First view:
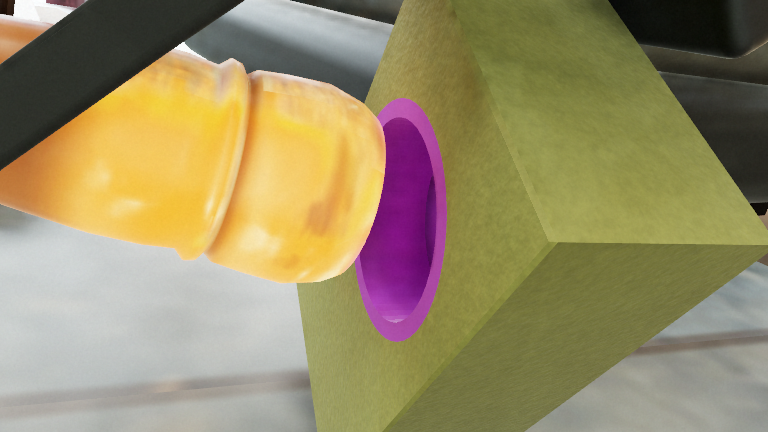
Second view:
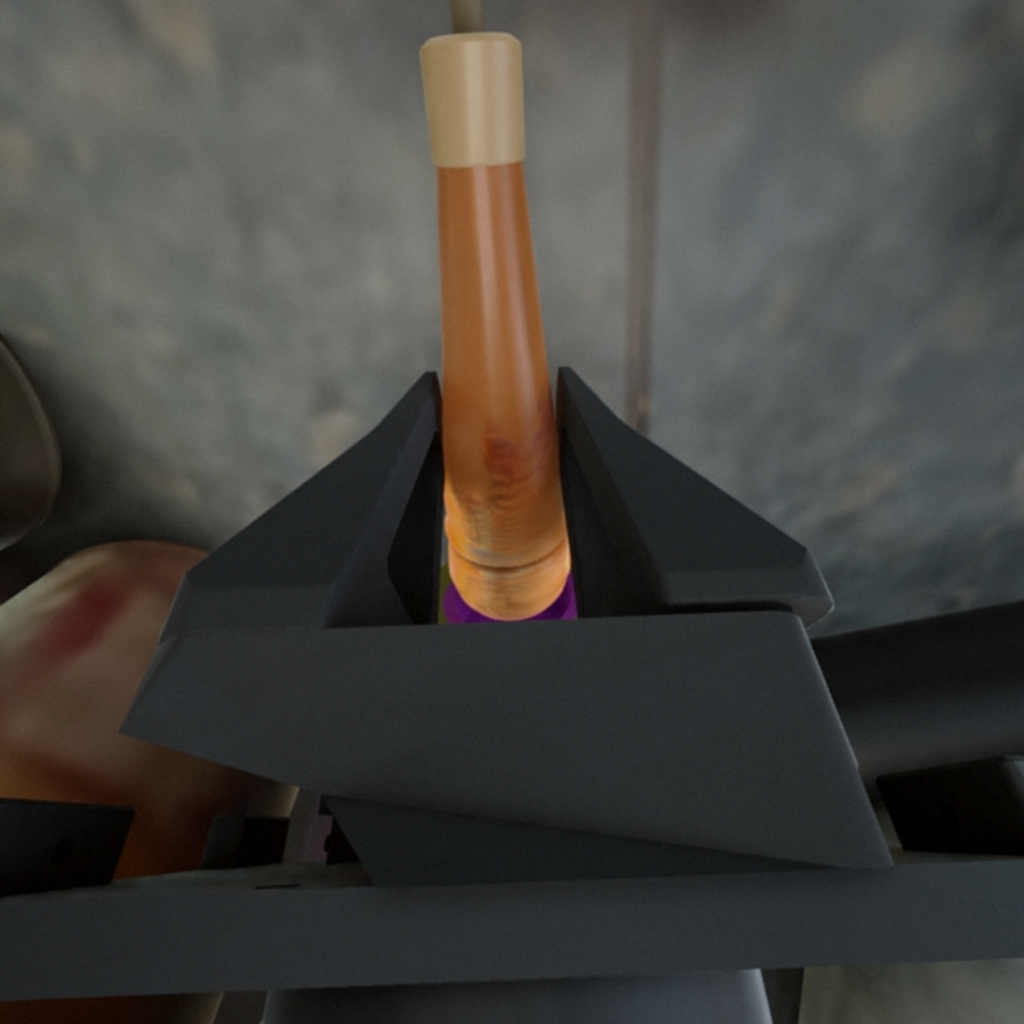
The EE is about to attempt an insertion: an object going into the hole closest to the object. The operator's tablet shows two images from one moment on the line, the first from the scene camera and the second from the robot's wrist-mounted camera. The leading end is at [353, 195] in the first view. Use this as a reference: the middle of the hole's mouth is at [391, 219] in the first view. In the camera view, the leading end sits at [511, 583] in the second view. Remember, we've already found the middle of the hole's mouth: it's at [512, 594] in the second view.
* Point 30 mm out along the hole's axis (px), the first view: [239, 215]
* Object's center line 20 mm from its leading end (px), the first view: [253, 170]
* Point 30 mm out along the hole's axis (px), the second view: [505, 520]
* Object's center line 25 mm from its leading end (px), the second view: [507, 527]
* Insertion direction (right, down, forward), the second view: [0.07, 0.87, 0.49]
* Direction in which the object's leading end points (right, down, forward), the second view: [0.05, 0.76, 0.65]
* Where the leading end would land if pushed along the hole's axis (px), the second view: [513, 603]
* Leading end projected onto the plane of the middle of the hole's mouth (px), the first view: [394, 197]
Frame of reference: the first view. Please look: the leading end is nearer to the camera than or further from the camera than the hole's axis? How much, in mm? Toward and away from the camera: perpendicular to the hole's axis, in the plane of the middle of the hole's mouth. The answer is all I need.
1 mm nearer
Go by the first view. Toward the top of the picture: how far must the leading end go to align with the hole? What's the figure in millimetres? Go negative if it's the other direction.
-4
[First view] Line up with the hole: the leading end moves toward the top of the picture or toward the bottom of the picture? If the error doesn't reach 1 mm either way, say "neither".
Down
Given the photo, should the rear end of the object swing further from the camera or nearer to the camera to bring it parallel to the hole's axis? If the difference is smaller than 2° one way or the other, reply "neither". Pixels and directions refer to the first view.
Further
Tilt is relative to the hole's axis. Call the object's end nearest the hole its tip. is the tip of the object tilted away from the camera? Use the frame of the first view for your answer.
yes
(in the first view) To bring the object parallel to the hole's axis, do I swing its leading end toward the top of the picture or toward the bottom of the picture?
Up
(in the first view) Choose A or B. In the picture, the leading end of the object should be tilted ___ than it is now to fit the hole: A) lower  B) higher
B
